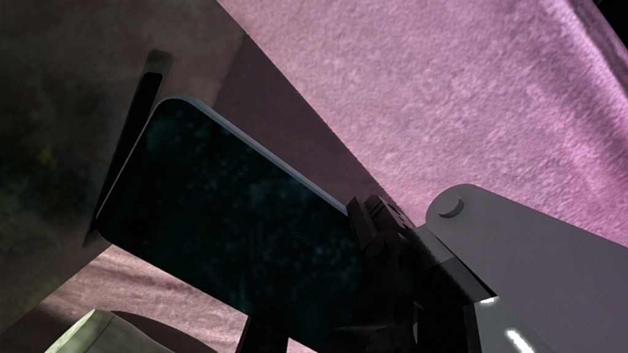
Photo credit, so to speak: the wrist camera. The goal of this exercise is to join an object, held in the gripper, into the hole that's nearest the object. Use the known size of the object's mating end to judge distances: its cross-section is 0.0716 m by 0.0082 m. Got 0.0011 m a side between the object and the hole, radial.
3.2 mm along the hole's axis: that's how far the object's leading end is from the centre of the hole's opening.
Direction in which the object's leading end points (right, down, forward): [-0.79, -0.58, -0.20]
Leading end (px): [129, 162]
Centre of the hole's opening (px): [123, 159]
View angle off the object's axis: 67.0 degrees
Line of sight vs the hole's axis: 66.1 degrees
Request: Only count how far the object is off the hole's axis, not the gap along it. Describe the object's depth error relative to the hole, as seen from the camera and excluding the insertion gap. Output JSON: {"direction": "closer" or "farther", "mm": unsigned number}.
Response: {"direction": "closer", "mm": 2}
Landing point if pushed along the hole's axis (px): [121, 158]
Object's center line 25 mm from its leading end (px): [188, 198]
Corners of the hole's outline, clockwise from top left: [144, 71], [164, 74], [108, 221], [87, 235]
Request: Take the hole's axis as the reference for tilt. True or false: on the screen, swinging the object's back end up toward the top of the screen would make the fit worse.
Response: False
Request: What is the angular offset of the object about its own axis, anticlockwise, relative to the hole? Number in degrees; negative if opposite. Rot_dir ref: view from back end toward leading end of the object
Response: -1.9
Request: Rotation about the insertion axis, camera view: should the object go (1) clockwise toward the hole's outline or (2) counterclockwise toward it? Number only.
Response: 2
